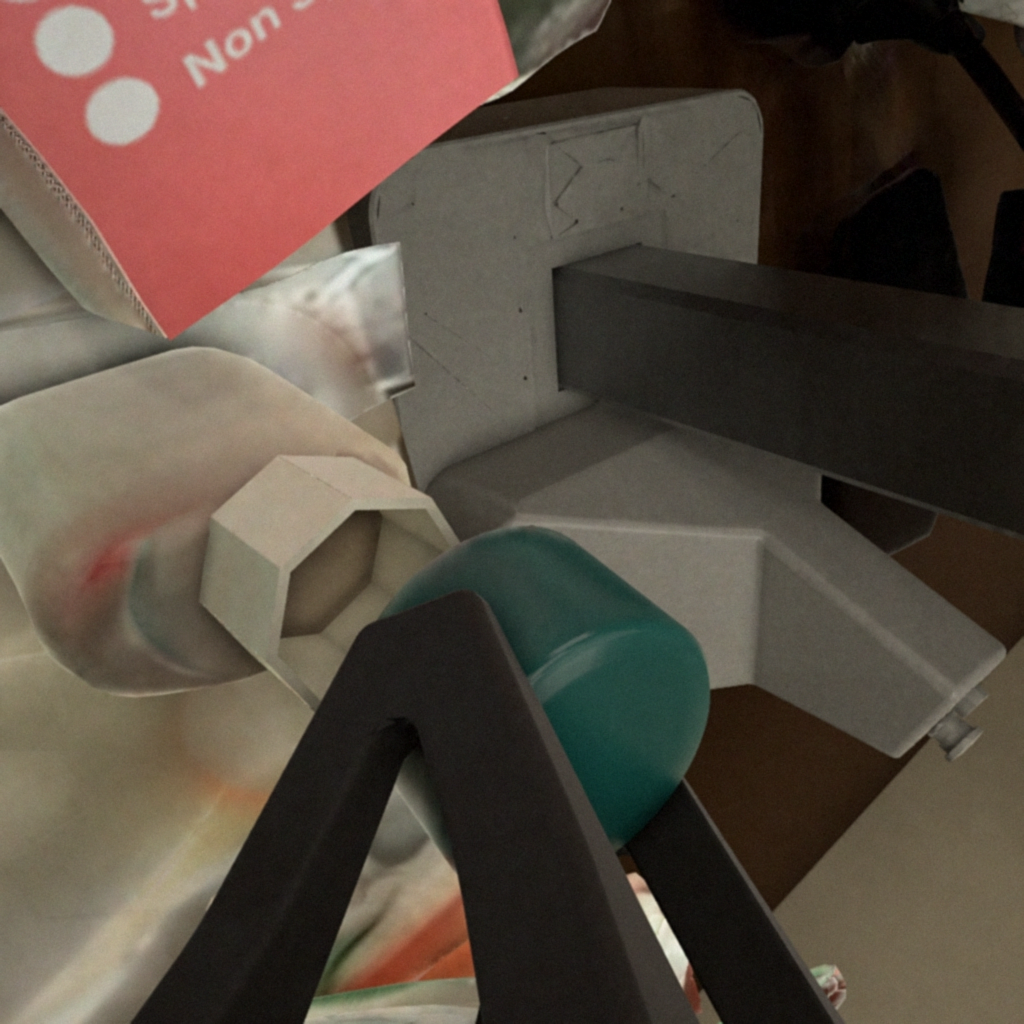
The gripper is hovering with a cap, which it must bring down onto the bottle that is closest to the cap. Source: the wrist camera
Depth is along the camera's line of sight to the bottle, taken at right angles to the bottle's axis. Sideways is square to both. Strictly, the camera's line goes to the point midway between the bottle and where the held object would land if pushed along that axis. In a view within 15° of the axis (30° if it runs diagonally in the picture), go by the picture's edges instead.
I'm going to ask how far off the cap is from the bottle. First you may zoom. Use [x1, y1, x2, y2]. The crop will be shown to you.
[70, 404, 690, 1024]
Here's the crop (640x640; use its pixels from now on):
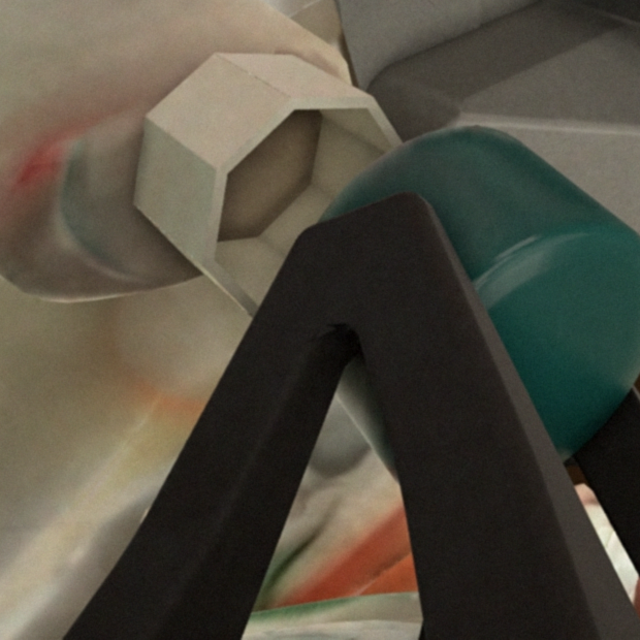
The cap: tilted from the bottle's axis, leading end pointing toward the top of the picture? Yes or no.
yes
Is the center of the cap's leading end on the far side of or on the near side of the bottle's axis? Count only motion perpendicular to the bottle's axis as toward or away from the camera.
far side
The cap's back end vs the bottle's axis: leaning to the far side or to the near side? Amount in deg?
1° to the near side
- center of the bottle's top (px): (313, 207)
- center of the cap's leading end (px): (428, 259)
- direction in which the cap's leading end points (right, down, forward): [-0.54, -0.44, 0.72]
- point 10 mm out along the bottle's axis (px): (362, 241)
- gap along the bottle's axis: 12.1 mm
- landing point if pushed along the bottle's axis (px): (368, 220)
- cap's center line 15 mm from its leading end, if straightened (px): (515, 317)
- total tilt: 9°
